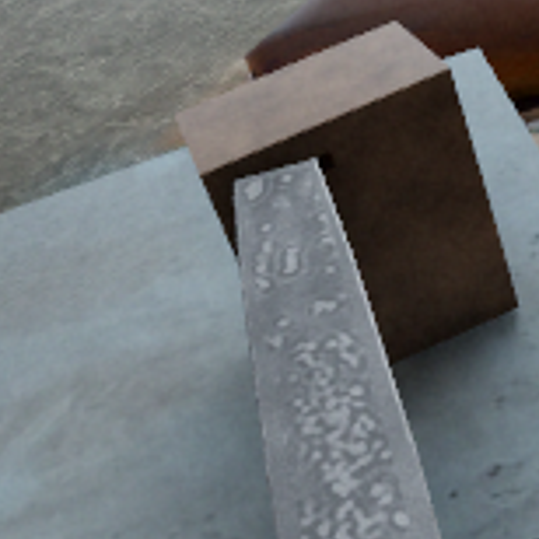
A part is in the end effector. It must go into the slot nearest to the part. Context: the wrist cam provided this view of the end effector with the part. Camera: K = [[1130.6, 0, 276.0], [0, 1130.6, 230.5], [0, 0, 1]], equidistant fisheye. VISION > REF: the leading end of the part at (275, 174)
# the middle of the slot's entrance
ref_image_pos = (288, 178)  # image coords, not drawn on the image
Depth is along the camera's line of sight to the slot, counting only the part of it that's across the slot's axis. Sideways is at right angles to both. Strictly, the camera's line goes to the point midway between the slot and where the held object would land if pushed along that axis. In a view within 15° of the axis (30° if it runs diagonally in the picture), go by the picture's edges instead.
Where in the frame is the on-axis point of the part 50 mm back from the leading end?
(315, 345)
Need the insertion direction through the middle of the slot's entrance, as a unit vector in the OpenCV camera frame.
[-0.22, -0.44, 0.87]
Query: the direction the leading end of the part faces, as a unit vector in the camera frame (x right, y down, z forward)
[-0.16, -0.69, 0.70]
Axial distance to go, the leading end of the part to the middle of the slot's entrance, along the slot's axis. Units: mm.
3.4 mm
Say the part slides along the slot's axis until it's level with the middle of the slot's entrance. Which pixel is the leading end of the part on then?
(271, 168)
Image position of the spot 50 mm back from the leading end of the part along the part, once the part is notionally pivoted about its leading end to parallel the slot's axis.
(335, 281)
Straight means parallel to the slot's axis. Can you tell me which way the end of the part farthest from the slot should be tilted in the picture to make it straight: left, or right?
Right
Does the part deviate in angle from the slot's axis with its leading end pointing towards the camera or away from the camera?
Towards
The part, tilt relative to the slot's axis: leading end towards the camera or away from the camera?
Towards
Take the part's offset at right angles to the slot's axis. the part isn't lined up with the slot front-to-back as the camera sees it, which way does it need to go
back, away from the camera
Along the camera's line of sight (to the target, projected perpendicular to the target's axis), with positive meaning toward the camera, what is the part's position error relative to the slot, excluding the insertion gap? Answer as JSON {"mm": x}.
{"mm": 4.3}
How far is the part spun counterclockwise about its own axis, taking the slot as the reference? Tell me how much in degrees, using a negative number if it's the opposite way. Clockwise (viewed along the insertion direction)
-3.6
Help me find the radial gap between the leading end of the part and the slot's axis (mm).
4.8 mm
